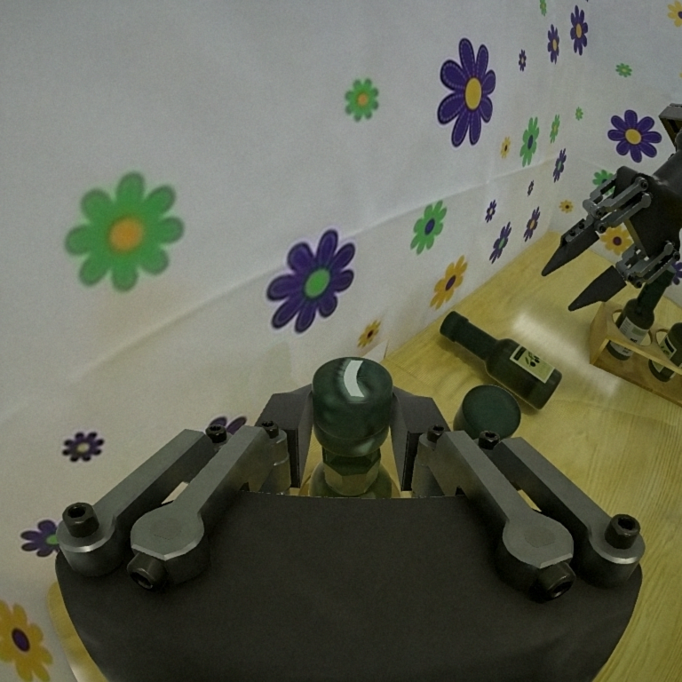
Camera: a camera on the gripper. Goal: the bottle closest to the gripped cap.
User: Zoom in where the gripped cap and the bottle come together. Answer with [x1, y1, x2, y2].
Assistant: [250, 350, 430, 530]
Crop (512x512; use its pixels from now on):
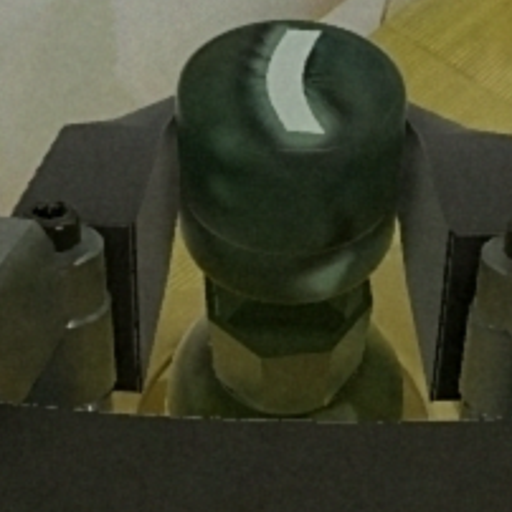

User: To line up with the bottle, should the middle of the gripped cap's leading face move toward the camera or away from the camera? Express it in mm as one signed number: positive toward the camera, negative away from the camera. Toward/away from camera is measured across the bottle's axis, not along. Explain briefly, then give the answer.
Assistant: Bottom at (286, 229), bottle at (286, 280)
Gap along the axis ≈ 4.4 mm
Pushed straight on, it lands at (286, 243)
Its miss has a component of 36.5 px away from the camera
Scale that way ≈ 5.79 px/mm
Offset = 36.5 / 5.79 = 6.3 mm
Final answer: 6.3

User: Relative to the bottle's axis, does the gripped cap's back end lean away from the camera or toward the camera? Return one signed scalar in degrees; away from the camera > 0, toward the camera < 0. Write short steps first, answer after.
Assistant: If it were straight, the gripped cap would be seen about 29° from end-on
It's seen about 44° from end-on
Its back end leans 44 - 29 = 15° away from the camera, so its bottom points toward the camera
Final answer: 15
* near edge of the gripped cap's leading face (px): (286, 309)
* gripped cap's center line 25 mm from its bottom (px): (291, 99)
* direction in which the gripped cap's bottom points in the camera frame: [-0.01, 0.86, 0.51]
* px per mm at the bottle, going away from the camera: 5.9
